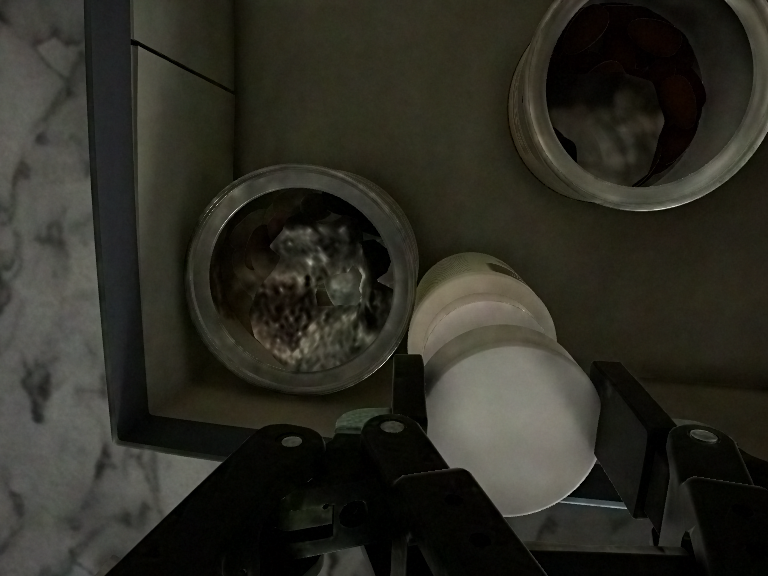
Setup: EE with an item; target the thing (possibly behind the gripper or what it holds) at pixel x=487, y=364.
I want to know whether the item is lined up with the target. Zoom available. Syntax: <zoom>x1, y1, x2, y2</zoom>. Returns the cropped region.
<zoom>320, 260, 600, 540</zoom>
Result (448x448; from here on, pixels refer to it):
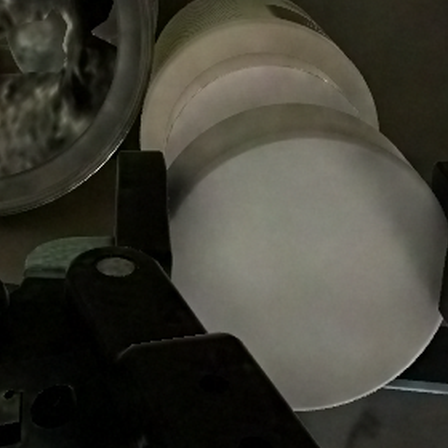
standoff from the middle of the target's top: 0.0294 m
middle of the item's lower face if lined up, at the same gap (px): (283,215)
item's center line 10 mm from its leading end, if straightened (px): (292,258)
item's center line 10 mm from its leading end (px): (296,261)
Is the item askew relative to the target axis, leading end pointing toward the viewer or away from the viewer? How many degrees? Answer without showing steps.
5° toward
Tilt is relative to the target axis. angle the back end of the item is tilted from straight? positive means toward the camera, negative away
-5°
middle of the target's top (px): (267,167)
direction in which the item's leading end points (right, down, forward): [0.01, -0.22, 0.97]
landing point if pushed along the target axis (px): (270,184)
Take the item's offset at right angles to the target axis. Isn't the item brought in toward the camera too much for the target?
No
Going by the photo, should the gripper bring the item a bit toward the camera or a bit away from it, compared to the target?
A bit toward the camera, 3.6 mm.
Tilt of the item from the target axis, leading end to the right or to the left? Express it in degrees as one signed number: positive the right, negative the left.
-2
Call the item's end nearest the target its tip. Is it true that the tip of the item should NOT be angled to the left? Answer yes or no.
yes
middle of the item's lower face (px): (285,236)
